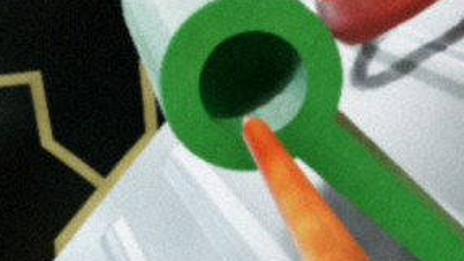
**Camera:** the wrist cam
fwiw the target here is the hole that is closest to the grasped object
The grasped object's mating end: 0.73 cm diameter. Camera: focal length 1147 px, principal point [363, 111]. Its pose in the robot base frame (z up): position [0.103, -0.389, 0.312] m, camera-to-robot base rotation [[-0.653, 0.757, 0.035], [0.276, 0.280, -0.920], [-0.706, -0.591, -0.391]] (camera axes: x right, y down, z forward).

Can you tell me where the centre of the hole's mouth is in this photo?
[254, 84]
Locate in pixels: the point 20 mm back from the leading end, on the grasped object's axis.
[321, 237]
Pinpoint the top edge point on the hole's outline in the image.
[252, 30]
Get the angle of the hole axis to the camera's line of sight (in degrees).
19 deg
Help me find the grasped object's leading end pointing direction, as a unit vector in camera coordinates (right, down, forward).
[-0.44, -0.59, 0.68]
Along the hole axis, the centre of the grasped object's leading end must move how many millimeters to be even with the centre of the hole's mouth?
1.4 mm
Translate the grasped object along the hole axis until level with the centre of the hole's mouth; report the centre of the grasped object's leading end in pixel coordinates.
[242, 110]
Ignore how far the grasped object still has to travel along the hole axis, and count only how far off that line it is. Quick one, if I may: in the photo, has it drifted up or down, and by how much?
Down, 2.8 mm
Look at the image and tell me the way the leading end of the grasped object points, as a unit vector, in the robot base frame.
[-0.14, -0.91, 0.39]
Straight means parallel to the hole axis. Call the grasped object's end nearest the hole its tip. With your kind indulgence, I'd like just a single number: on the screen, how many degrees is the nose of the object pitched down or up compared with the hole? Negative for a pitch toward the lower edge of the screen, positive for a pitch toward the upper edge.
+21°
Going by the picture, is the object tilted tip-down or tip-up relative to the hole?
tip-up
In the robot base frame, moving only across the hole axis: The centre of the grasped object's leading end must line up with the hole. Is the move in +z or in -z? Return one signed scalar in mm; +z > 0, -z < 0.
0.9
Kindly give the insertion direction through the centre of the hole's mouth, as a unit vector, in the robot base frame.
[0.00, -1.00, 0.00]
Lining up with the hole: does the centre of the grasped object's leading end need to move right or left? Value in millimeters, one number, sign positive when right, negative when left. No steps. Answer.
1.4
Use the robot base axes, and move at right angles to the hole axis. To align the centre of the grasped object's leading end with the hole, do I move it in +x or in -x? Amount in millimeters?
-x, 3.0 mm
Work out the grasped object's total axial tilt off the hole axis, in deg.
24 deg
